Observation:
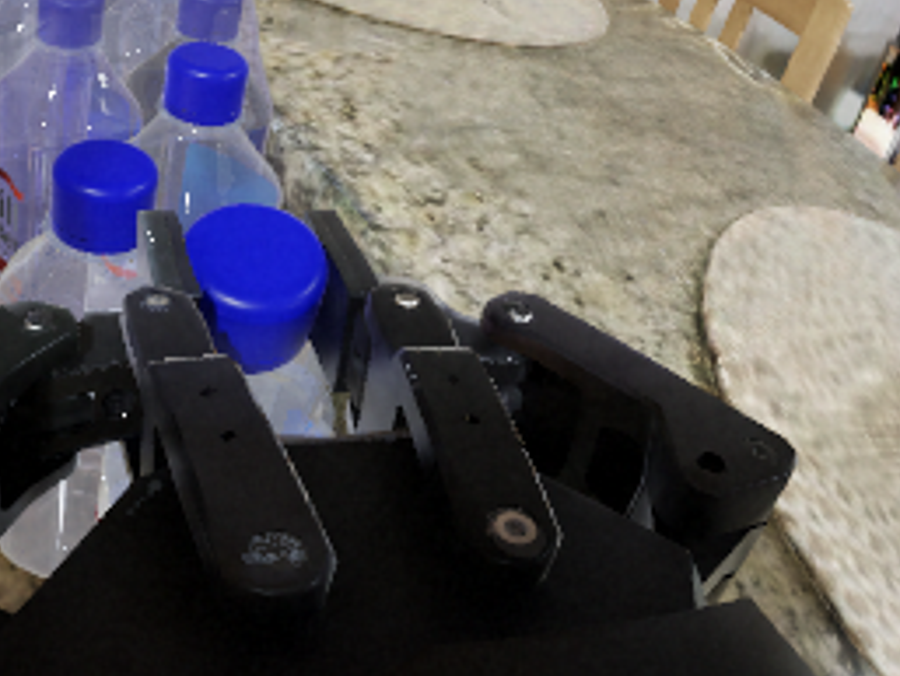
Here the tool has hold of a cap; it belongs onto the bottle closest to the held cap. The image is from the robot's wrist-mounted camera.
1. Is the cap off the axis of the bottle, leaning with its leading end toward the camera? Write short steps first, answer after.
If it were straight, the cap would be seen about 48° from end-on
It's seen about 37° from end-on
Its top leans 48 - 37 = 11° toward the camera, so its leading end points away from the camera
Final answer: no
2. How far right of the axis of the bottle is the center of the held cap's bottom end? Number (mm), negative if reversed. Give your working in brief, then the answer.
Leading end at (241, 315), bottle at (283, 346)
Gap along the axis ≈ 7.4 mm
Pushed straight on, it lands at (235, 340)
Its miss has a component of 47.9 px left
Scale that way ≈ 4.69 px/mm
Offset = 47.9 / 4.69 = 10.2 mm
Final answer: -10.2
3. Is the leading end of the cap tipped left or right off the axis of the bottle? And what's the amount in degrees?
0°
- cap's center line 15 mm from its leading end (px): (251, 269)
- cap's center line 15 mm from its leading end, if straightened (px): (254, 259)
